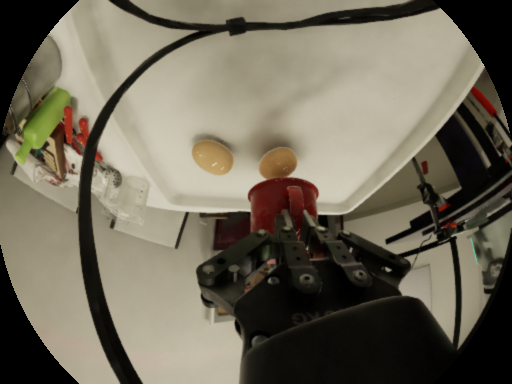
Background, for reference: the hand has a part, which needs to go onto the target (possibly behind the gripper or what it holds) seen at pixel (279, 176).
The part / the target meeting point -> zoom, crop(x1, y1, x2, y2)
crop(240, 130, 340, 230)
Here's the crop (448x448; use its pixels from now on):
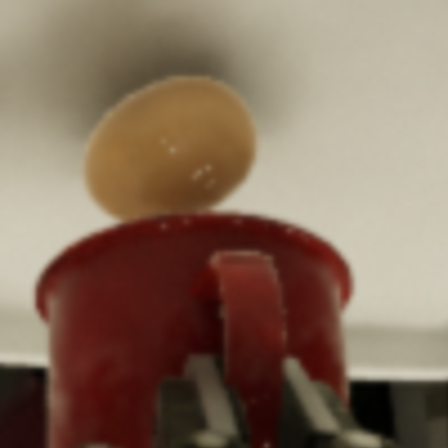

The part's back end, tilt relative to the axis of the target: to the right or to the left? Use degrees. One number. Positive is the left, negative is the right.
-0.2

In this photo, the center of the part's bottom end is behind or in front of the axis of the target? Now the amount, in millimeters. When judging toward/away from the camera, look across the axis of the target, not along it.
Unclear from this view: somewhere between 1.0 mm in front and 10.0 mm behind. I'd look again from closer, or from another side.

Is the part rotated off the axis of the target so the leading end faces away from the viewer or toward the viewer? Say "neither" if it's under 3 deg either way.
neither
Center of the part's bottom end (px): [192, 292]
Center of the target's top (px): [178, 207]
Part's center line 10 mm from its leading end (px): [194, 323]
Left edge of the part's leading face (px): [38, 300]
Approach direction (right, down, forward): [0.02, -0.88, 0.47]
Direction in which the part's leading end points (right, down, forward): [0.02, -0.88, 0.48]
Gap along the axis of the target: 28.6 mm
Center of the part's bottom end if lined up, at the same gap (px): [182, 290]
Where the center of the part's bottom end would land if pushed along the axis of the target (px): [188, 209]
